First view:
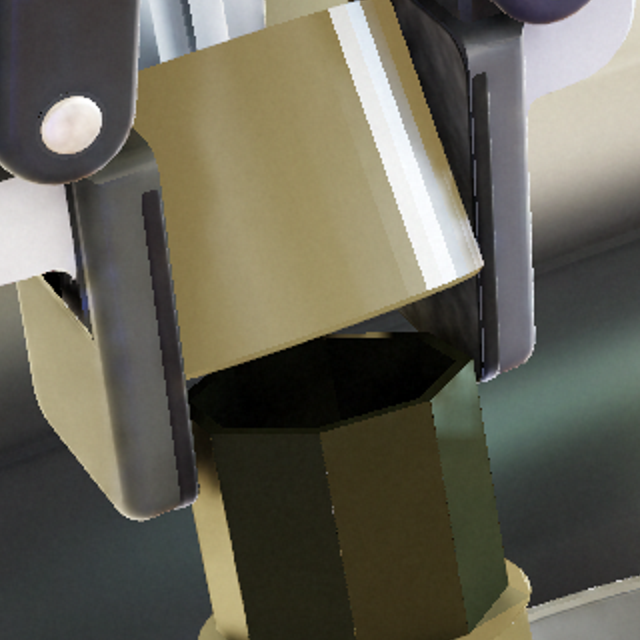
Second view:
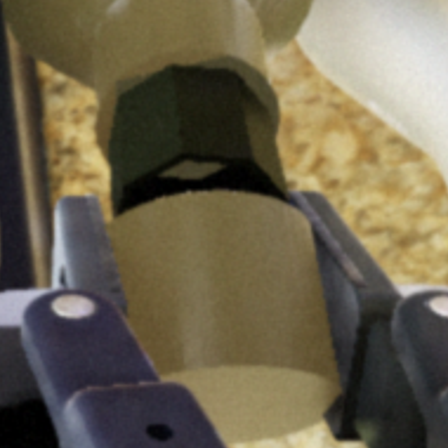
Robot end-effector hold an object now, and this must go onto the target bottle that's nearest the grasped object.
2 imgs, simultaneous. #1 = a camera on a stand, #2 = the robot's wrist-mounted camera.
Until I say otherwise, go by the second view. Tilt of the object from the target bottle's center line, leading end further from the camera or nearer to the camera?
nearer
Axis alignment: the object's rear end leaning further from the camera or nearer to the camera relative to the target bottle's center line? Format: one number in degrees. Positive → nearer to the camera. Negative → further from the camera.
-18
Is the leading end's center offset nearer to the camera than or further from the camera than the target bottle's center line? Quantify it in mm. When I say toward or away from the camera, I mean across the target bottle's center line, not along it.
further, 0.6 mm
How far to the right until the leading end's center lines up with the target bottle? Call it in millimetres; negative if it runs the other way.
0.5
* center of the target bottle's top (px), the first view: (323, 380)
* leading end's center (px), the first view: (314, 329)
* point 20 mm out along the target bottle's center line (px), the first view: (284, 165)
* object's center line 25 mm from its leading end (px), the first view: (217, 60)
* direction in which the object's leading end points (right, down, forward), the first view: [0.32, 0.94, 0.10]
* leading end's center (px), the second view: (199, 243)
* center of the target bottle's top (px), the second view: (199, 218)
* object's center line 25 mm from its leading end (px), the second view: (219, 406)
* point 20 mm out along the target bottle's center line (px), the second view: (213, 318)
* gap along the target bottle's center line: 4.6 mm
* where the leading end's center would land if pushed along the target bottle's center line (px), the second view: (196, 222)
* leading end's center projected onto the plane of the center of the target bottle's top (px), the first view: (323, 377)
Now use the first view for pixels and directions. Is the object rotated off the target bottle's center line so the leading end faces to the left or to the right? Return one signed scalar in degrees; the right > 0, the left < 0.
10
